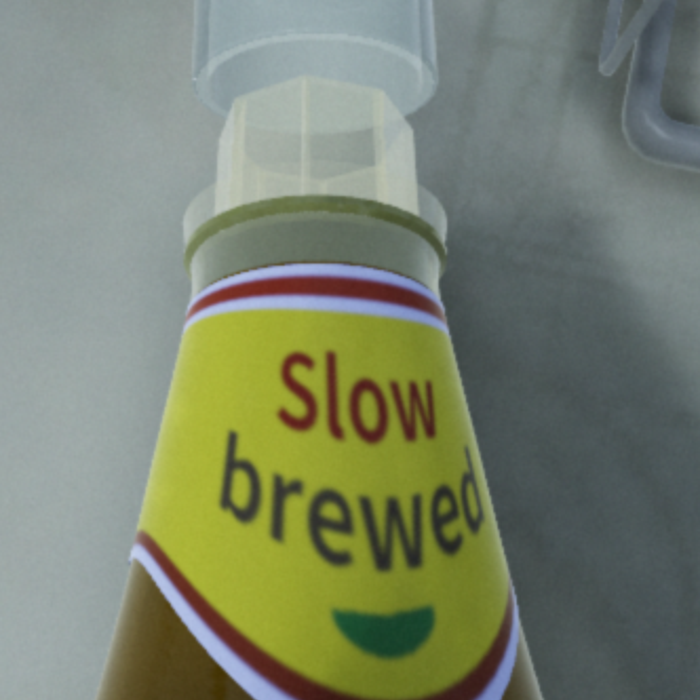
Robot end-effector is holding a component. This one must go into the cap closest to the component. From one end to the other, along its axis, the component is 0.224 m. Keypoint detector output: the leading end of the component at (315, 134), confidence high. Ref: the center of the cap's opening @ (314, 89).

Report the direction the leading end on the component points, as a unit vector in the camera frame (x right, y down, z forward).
[-0.01, -0.87, 0.49]

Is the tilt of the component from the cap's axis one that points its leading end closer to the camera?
no

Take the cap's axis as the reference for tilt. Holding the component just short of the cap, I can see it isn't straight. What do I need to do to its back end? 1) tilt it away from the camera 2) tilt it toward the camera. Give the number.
1

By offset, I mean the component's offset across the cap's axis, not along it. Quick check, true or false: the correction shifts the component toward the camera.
True

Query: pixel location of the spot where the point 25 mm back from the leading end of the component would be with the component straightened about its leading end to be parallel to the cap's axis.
(316, 316)

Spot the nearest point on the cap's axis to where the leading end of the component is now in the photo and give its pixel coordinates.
(314, 115)

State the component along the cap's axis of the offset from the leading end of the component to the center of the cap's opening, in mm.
4

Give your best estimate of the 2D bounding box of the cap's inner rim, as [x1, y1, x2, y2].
[208, 39, 422, 129]
